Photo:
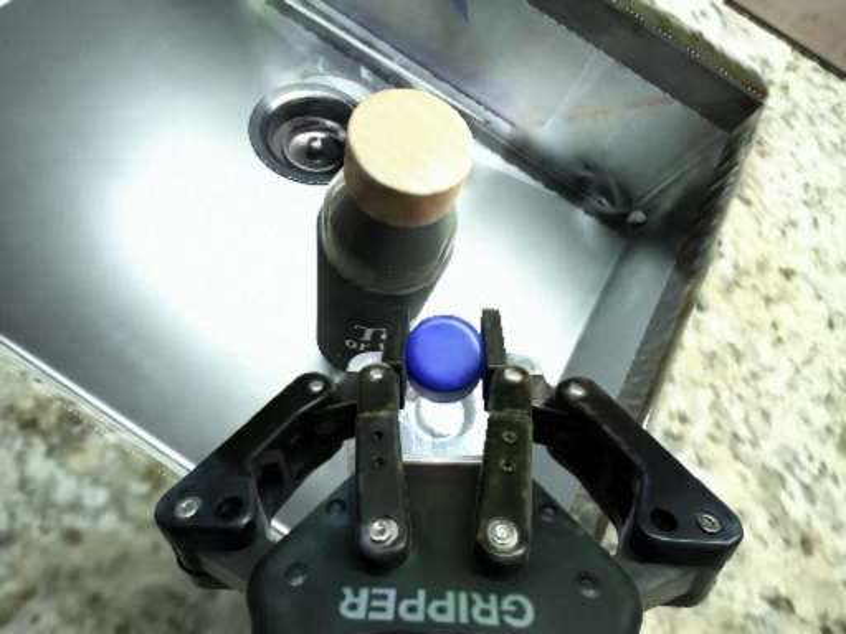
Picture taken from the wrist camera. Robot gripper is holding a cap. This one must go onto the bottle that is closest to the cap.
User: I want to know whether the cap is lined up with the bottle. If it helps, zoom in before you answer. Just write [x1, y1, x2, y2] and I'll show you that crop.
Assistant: [310, 270, 560, 520]
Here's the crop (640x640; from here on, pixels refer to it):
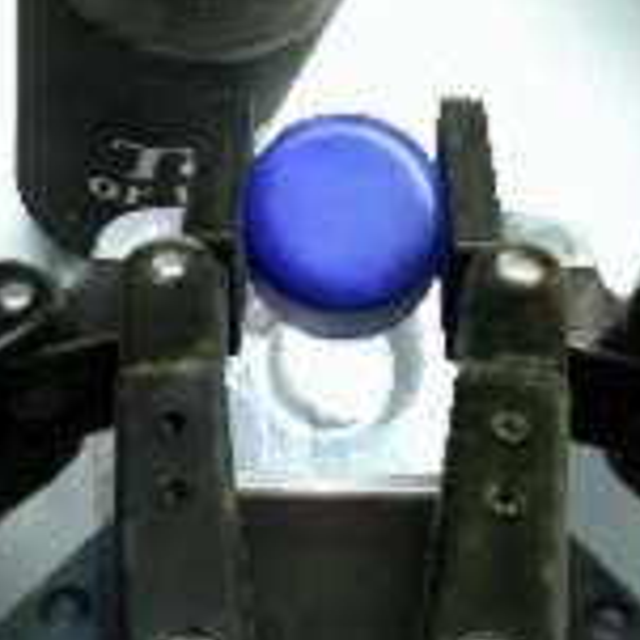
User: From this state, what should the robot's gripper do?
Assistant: Swing the cap's tail end 14° right, pivoting on its leading end. Shift the cap 2.7 mm right and 15.4 mm toward the bottom of the picture. Then slide it straight on.
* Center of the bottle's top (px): x=350, y=349
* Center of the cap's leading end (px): x=342, y=244
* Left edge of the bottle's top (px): x=272, y=346
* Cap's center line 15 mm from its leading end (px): x=342, y=217
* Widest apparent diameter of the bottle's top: 161 px
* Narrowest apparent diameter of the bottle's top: 150 px
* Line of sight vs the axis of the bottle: 18°
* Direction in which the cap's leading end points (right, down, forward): [0.04, 0.36, 0.93]
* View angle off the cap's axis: 15°
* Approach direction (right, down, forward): [-0.21, 0.34, 0.92]
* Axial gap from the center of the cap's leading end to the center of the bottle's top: 5.9 mm
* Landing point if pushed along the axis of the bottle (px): x=333, y=253
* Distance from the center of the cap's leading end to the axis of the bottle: 15.7 mm
